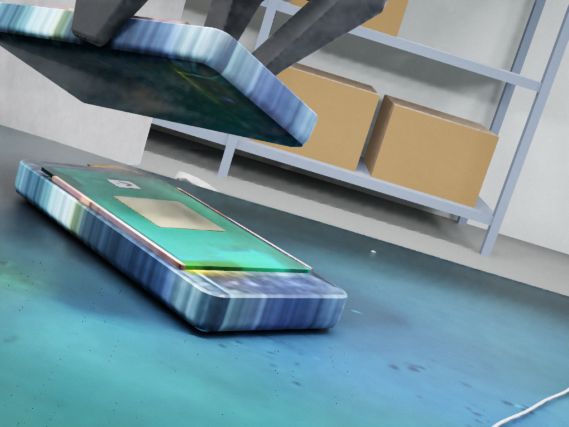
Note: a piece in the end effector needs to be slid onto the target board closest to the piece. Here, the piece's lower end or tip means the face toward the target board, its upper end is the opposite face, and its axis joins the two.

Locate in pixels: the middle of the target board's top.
(170, 214)
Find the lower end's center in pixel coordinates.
(134, 90)
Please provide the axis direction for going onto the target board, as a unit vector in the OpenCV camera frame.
[-0.29, 0.93, 0.21]
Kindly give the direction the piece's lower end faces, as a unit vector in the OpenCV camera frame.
[-0.39, 0.90, -0.18]
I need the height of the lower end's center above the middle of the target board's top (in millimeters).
31.8
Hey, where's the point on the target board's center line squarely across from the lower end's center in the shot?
(197, 118)
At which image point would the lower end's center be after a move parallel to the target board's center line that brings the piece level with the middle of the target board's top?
(109, 182)
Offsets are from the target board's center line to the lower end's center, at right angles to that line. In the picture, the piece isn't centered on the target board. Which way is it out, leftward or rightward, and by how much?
Leftward, 21.5 mm
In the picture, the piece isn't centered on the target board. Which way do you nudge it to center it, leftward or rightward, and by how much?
Rightward, 21.5 mm
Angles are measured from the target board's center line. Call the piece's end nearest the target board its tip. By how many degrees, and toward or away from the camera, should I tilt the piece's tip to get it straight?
22 degrees, away from the camera.
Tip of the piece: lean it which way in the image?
Right
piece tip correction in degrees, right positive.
9
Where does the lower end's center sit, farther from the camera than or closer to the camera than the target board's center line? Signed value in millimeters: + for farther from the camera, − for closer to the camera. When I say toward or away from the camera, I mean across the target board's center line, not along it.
20.7
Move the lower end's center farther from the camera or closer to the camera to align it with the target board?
Closer
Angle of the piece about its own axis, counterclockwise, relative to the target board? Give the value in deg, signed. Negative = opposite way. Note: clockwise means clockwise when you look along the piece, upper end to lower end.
5
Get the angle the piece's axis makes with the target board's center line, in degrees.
24
